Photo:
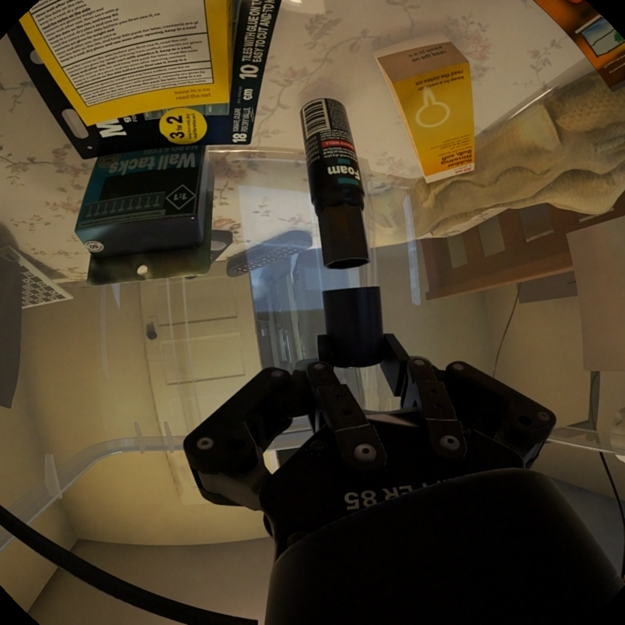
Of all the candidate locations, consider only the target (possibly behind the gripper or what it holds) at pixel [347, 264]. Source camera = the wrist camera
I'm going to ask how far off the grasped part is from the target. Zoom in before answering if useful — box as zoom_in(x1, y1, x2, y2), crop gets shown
zoom_in(290, 230, 460, 400)
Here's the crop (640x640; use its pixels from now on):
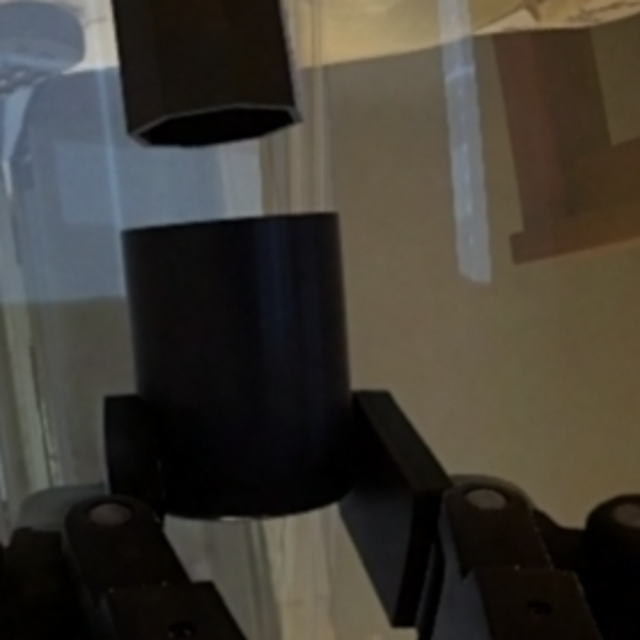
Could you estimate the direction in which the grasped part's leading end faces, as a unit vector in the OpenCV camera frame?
[-0.09, -1.00, -0.05]
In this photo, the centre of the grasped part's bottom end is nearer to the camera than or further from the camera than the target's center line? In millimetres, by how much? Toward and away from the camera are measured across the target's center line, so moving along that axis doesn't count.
Nearer, 1 mm
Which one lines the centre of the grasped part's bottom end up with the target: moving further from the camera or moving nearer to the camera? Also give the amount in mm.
Further, 1 mm
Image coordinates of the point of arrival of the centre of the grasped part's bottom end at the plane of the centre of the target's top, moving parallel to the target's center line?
(216, 126)
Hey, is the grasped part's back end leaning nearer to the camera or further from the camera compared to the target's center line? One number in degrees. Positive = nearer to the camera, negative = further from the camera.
-6
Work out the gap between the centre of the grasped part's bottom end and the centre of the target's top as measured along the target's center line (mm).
15 mm
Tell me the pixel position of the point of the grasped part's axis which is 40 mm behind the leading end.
(248, 474)
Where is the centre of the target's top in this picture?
(217, 128)
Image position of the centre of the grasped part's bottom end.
(229, 221)
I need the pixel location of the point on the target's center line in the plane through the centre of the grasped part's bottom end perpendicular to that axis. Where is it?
(229, 222)
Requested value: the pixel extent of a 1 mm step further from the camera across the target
1.4
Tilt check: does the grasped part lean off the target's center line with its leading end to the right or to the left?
Right
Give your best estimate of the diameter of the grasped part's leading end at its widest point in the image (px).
220 px
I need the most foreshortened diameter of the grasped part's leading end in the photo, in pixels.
6 px
